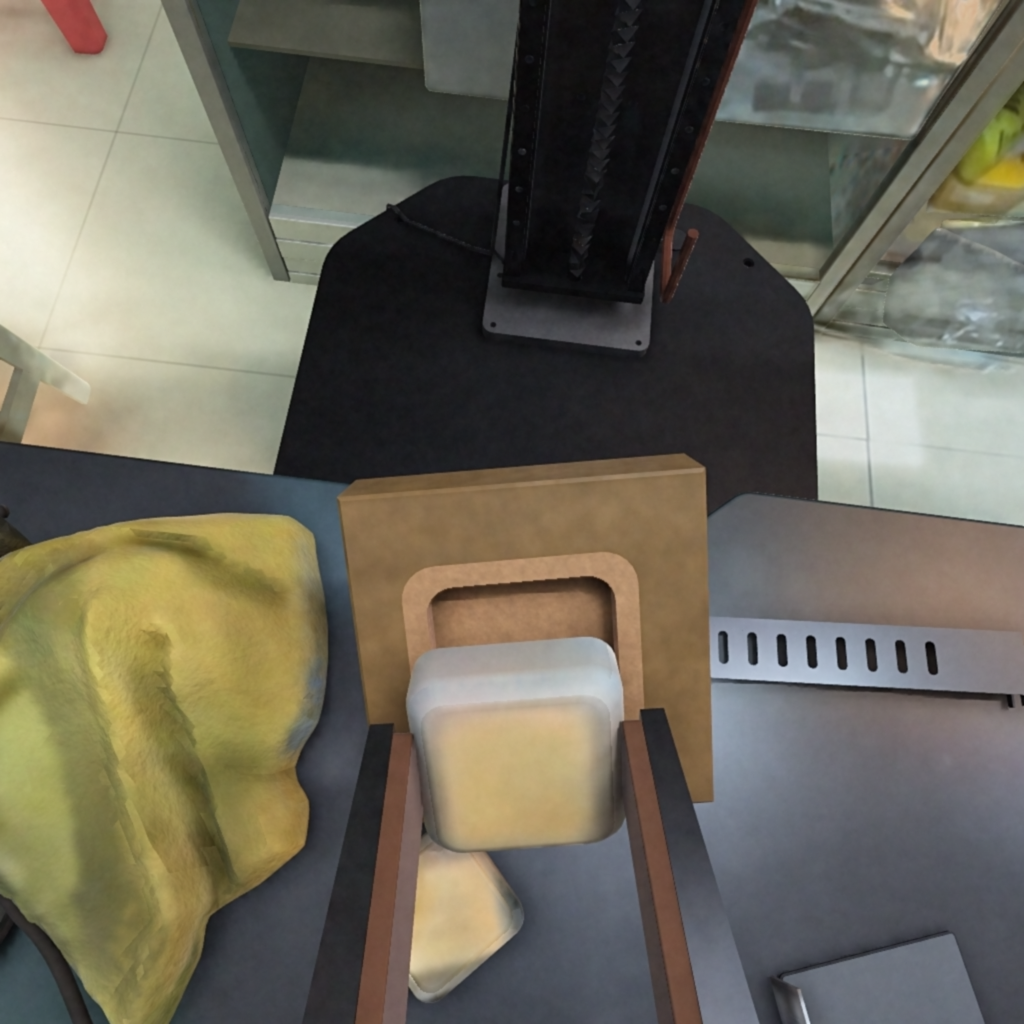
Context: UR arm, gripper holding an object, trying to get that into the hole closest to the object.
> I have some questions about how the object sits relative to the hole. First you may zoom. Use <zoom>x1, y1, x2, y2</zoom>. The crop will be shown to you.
<zoom>400, 520, 760, 880</zoom>
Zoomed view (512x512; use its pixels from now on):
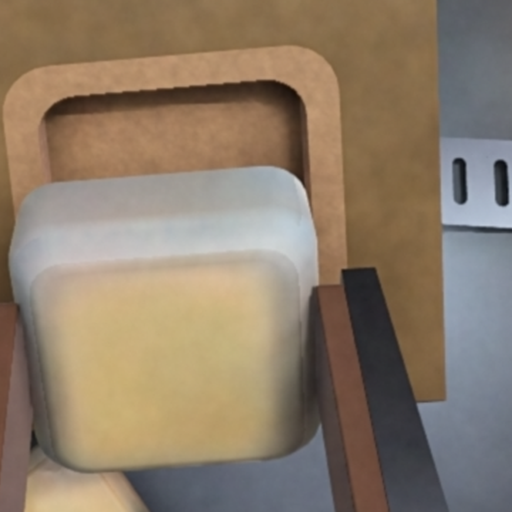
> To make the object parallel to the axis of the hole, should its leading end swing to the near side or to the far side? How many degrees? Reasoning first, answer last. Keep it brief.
Leading end at (169, 291)
10 mm back along its center line: (170, 347)
If it were straight, that would be at (170, 335)
The difference has a component of 11.8 px to the far side
At about 8.06 px/mm, that's 11.8 / 8.06 = 1.5 mm
Its back end leans asin(1.5 / 10) = 9° that way, so its leading end points to the near side
So: Far side, 9°
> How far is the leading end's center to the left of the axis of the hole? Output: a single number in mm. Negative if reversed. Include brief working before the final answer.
Leading end at (169, 291), hole at (179, 214)
Gap along the axis ≈ 21.8 mm
Pushed straight in, it lands at (168, 214)
Its miss has a component of 11.4 px left
Scale that way ≈ 7.11 px/mm
Offset = 11.4 / 7.11 = 1.6 mm
So: +1.6
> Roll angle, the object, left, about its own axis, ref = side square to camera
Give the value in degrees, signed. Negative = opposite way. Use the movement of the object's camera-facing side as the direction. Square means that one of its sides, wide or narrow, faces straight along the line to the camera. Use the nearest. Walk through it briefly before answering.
Across its leading end, its midline runs from (31, 300) to (309, 281)
Square to the camera, that would run from (30, 294) to (309, 288)
So it's rolled about 3° left
So: +3
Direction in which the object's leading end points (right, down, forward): [0.00, -0.36, 0.93]
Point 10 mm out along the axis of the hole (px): (181, 246)
